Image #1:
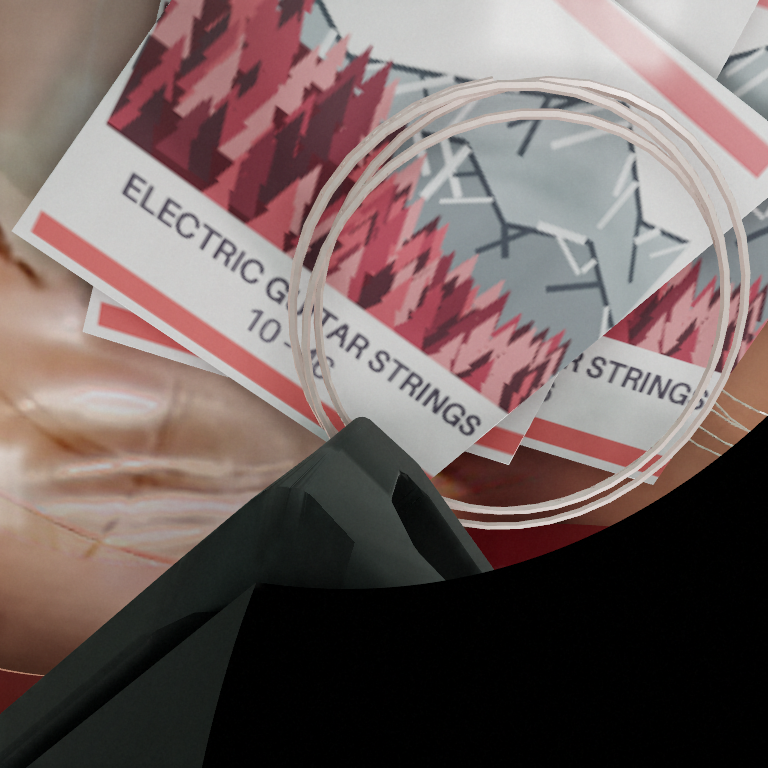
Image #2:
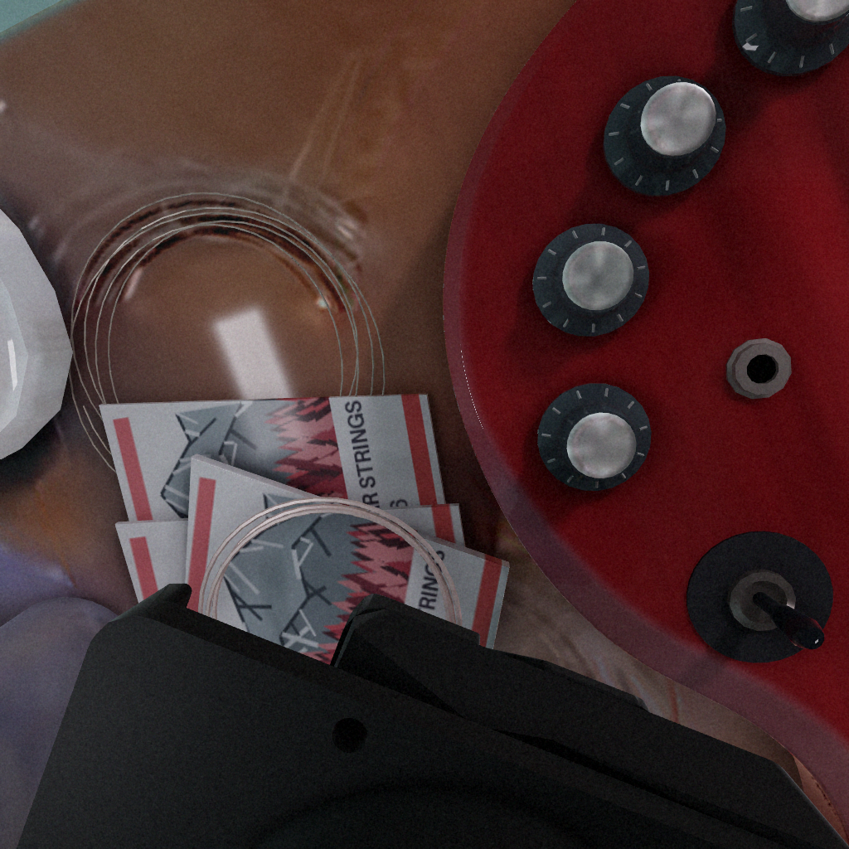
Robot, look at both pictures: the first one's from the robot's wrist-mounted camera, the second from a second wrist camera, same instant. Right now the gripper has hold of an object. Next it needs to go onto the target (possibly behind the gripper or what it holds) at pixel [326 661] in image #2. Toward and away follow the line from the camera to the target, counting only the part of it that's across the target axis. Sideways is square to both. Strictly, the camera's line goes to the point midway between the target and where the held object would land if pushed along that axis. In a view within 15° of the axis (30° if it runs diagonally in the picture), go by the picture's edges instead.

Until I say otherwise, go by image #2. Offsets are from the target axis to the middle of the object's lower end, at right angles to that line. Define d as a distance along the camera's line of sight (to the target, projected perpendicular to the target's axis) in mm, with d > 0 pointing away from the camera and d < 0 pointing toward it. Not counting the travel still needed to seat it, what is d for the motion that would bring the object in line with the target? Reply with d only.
25.2

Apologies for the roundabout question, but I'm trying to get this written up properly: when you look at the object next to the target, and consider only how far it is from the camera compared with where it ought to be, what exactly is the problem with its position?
It's too close to the camera
